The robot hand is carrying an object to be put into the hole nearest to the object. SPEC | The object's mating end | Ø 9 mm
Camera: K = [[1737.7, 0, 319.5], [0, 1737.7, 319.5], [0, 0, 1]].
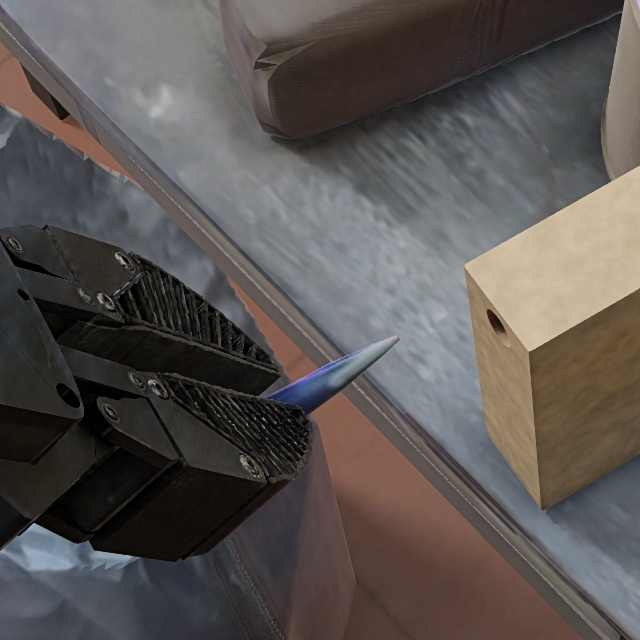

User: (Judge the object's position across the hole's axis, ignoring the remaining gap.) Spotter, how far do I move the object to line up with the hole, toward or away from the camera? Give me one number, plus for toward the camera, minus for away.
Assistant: +2.2 mm
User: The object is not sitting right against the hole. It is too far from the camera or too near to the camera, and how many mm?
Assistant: Too far from the camera, by 2.2 mm.
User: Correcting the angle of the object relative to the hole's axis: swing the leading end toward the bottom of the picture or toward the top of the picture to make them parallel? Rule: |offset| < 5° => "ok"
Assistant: ok
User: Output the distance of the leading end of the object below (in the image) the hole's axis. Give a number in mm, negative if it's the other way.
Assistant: -9.7
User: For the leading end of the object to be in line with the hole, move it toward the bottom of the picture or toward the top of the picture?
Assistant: down
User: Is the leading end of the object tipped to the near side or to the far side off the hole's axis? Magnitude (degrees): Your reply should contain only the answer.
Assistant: near side, 5°
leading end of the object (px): [398, 337]
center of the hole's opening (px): [498, 328]
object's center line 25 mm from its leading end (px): [307, 393]
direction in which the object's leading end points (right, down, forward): [0.85, -0.53, 0.06]
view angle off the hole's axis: 77°
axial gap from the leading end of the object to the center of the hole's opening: 21.3 mm
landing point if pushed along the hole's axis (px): [476, 293]
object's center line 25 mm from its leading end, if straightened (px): [306, 389]
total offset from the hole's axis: 10.0 mm
